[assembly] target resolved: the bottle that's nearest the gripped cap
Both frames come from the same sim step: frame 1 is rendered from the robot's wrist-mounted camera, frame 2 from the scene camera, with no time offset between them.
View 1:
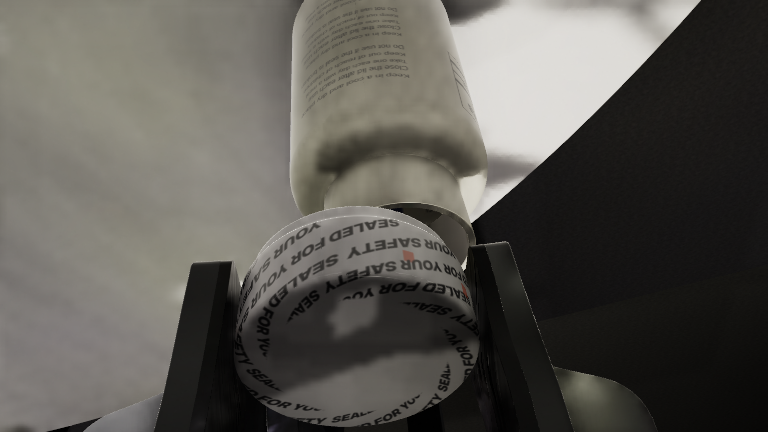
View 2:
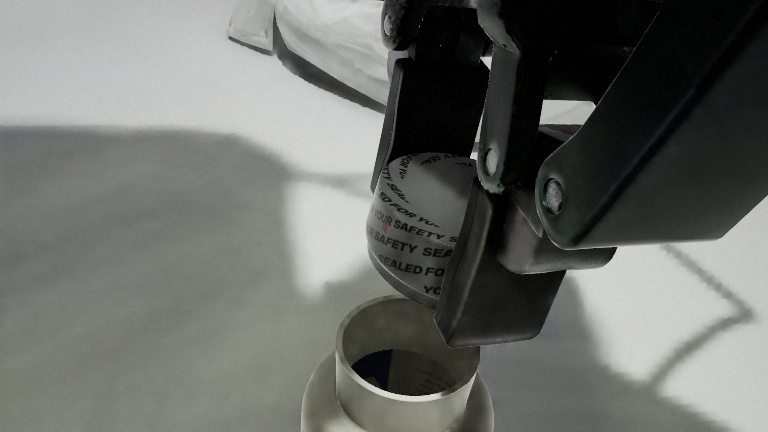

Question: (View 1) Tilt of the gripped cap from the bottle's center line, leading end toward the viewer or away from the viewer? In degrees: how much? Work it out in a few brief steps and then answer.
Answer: If it were straight, the gripped cap would be seen about 55° from end-on
It's seen about 46° from end-on
Its rear end leans 55 - 46 = 9° toward the viewer, so its leading end points away from the viewer
=> Away, 9°
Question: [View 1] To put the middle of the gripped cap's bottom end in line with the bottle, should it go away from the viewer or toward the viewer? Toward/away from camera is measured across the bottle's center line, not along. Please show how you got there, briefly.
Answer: View 1: leading end at (353, 283), bottle at (399, 255)
View 2: leading end at (445, 261), bottle at (408, 343)
Let g be the gap along the axis, d the offset away from view 1's camera, and s the offset to the right in view 1
s ≈ -9.4 mm
In view 1 it looks 4.0 mm out along the axis: 0.79 g + 0.61 d + 0.03 s = 4.0
In view 2 it looks 19.6 mm out along the axis: 0.71 g - 0.34 d - 0.62 s = 19.6
Solving: g = 14.0 mm, d = -11.2 mm
=> Away
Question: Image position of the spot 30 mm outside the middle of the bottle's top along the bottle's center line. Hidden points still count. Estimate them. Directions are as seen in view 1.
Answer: (416, 388)
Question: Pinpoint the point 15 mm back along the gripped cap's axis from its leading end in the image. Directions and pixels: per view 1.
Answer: (358, 349)
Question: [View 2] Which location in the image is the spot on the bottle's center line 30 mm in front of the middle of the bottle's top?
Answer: (425, 238)
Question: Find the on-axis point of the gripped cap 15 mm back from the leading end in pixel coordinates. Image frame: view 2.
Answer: (464, 208)
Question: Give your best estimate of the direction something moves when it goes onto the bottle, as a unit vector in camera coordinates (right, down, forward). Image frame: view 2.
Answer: [-0.09, 0.80, 0.59]
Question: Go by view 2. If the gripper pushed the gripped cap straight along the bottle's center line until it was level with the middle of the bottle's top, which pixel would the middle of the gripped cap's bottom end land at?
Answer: (437, 306)
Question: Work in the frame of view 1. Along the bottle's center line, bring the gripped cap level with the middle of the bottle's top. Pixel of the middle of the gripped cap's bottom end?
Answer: (350, 225)
